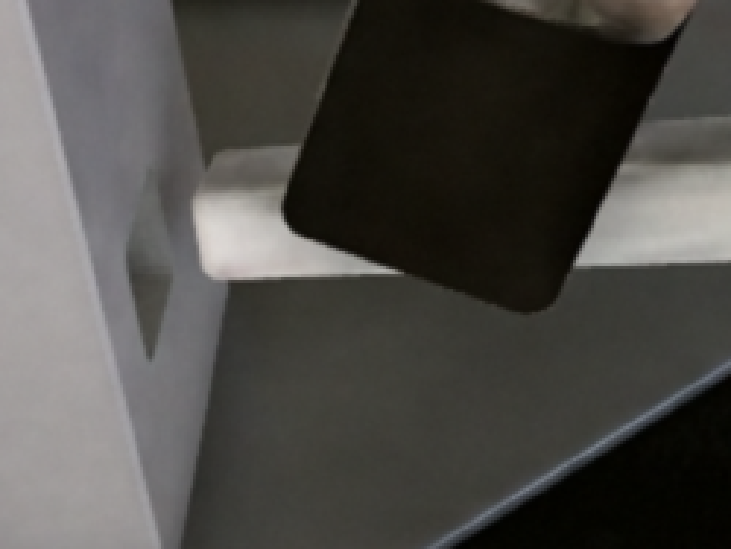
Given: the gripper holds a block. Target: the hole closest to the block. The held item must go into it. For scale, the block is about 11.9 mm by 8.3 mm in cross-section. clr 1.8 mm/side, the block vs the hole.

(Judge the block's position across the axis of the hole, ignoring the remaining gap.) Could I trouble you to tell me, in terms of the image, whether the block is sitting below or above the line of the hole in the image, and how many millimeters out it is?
Above, 4 mm
